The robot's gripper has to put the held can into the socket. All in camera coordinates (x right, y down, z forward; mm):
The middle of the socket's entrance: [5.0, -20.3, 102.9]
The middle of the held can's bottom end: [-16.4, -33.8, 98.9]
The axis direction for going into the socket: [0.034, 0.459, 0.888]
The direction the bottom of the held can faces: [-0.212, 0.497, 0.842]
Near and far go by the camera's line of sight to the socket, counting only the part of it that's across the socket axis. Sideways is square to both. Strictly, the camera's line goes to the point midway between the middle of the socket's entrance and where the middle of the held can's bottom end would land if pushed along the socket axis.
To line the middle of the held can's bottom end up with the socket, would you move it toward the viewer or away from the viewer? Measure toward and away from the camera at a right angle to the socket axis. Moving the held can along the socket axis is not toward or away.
Toward
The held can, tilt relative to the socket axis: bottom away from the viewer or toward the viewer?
Toward
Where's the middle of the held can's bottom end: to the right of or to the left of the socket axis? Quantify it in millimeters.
19.7 mm left
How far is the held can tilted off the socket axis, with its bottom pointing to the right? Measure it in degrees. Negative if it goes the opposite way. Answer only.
-14.5
